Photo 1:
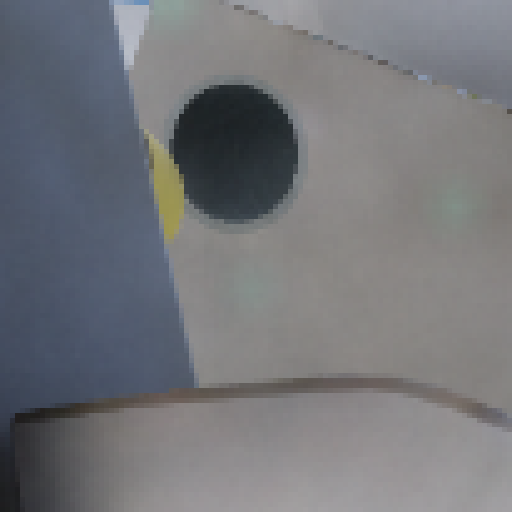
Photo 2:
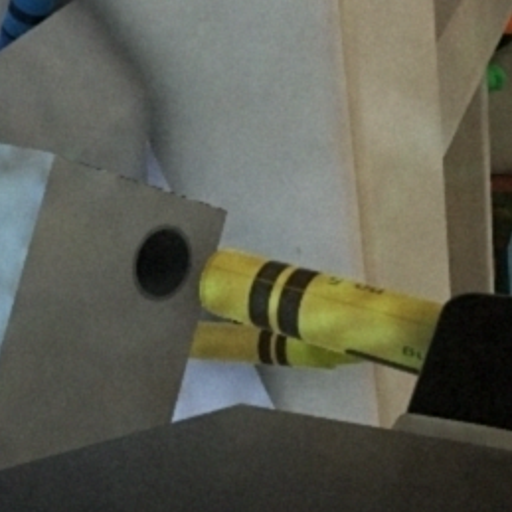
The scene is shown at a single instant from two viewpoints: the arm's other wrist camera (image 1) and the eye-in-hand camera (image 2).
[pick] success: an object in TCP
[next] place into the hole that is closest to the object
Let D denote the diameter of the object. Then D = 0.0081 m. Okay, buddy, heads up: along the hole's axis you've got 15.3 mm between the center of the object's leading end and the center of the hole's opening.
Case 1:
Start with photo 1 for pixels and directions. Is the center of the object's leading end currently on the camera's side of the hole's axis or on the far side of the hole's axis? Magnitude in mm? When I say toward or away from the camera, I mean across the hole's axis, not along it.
Far side, 1 mm
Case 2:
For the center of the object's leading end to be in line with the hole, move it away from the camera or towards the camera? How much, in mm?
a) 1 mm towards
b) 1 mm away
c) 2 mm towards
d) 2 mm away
a
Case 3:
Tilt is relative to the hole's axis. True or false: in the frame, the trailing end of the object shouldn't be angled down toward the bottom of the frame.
False
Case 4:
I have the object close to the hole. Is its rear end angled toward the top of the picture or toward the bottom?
Top
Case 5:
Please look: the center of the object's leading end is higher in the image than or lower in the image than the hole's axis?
Lower
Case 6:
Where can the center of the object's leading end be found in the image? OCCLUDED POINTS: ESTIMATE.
(122, 202)
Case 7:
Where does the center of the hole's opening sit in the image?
(233, 151)
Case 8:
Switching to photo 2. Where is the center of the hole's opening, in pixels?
(163, 262)
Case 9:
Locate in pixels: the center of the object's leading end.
(217, 280)
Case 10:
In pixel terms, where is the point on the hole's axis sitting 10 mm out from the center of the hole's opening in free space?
(213, 277)
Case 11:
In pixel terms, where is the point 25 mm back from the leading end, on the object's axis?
(406, 333)
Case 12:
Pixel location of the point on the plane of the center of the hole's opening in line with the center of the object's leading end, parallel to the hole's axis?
(138, 257)
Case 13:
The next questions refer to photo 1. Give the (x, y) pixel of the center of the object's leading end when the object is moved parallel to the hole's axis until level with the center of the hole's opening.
(213, 214)
